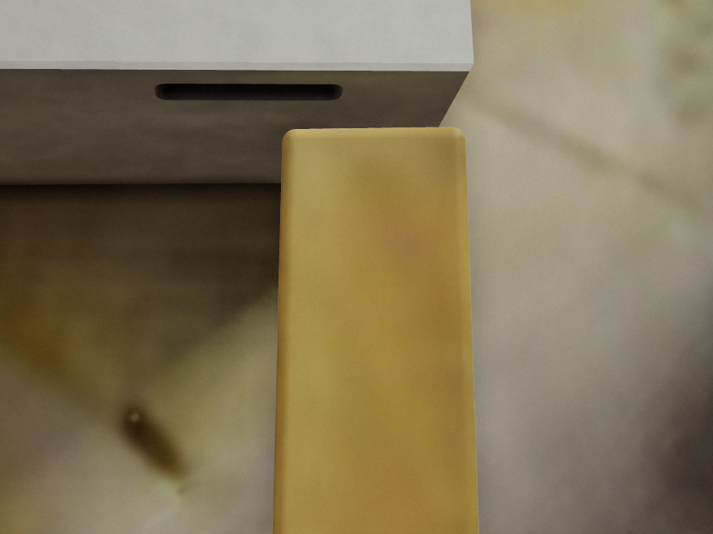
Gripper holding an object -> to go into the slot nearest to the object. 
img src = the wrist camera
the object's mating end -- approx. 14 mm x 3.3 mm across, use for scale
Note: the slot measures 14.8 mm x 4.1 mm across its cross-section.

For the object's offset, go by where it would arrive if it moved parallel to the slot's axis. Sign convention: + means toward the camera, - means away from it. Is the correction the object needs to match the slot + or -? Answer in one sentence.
The correction is -.

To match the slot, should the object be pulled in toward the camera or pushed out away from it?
Pushed out

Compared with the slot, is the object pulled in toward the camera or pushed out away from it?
Pulled in

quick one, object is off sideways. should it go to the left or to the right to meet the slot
to the left

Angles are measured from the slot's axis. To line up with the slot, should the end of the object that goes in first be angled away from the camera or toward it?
away

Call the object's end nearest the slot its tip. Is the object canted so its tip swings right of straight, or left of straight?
Right
